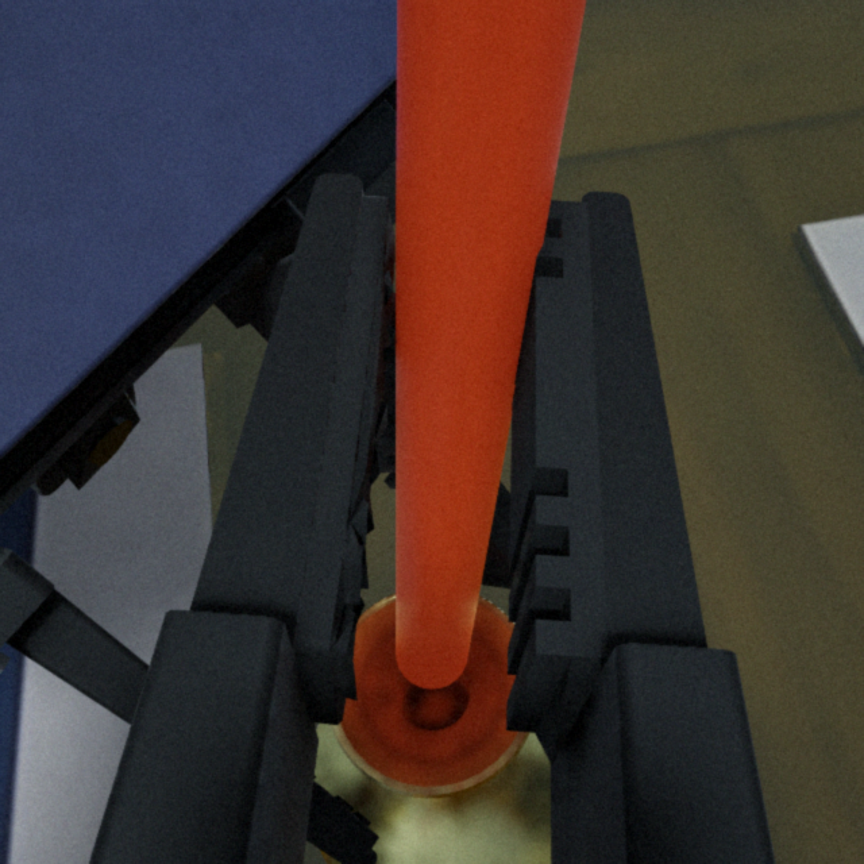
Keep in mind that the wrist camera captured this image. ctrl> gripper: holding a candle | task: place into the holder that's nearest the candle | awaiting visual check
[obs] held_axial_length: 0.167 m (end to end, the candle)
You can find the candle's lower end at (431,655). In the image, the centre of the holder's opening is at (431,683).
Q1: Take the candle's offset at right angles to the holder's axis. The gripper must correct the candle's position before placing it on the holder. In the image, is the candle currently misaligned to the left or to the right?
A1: To the right
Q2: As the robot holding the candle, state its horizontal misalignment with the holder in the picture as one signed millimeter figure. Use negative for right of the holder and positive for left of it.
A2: -1 mm
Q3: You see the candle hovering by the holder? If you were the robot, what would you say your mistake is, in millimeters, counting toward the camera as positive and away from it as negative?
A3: -3 mm
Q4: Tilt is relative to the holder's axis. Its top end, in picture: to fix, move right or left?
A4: left
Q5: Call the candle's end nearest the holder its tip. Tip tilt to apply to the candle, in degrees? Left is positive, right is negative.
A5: -6°
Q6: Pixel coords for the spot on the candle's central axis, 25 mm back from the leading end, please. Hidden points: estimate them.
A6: (437,593)
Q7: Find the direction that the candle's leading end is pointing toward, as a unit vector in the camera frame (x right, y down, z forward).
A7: [-0.03, 0.55, 0.83]
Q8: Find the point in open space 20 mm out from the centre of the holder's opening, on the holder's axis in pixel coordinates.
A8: (422,643)
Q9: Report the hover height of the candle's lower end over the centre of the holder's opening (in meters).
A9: 0.005
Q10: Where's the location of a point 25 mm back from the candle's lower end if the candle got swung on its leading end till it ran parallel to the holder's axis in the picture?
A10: (419,597)
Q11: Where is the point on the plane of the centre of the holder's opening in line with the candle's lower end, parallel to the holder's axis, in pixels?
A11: (433,664)
